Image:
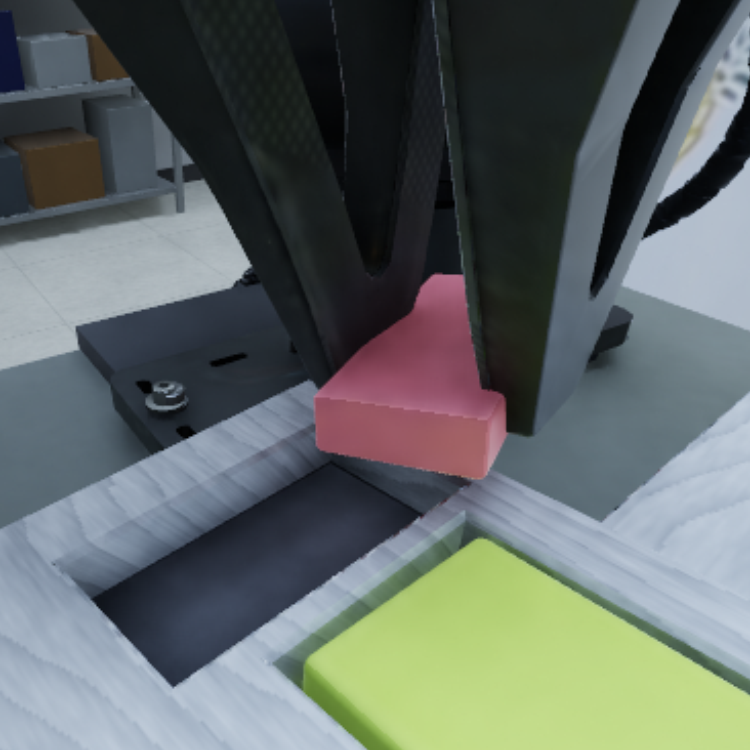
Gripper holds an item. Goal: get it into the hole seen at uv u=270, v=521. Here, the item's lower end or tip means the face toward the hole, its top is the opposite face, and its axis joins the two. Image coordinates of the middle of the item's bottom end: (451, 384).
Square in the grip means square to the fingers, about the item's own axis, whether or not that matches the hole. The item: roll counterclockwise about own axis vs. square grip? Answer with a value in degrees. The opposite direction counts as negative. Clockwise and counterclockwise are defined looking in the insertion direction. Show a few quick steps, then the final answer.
Across its lower end, its midline runs from (381, 375) to (530, 393)
Square in the fingers, that would run from (386, 371) to (526, 398)
So it's rolled about 10° counterclockwise
Answer: 10
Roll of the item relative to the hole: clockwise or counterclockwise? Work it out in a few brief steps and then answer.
Across its lower end, its midline runs from (381, 375) to (530, 393)
Matched to the hole, that would run from (392, 367) to (520, 403)
So it's rolled about 19° counterclockwise
Answer: counterclockwise
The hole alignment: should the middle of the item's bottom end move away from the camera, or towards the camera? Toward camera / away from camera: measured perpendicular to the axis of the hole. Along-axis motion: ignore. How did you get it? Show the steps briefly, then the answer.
Lower end at (451, 384), hole at (270, 521)
Gap along the axis ≈ 7.5 mm
Pushed straight in, it lands at (442, 431)
Its miss has a component of 106.7 px away from the camera
Scale that way ≈ 4.62 px/mm
Offset = 106.7 / 4.62 = 23.1 mm
Answer: towards
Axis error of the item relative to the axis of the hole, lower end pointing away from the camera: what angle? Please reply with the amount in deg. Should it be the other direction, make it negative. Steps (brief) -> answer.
If it were straight, the item would be seen about 61° from end-on
It's seen about 64° from end-on
Its top leans 64 - 61 = 3° away from the camera, so its lower end points towards the camera
Answer: -3
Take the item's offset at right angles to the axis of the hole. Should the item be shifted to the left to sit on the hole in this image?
Yes
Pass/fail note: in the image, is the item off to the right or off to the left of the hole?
Off to the right
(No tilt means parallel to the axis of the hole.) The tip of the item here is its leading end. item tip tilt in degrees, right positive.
6
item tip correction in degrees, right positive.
-6
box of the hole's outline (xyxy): [55, 414, 467, 688]
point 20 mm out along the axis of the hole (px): (273, 371)
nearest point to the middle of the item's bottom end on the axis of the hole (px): (271, 470)
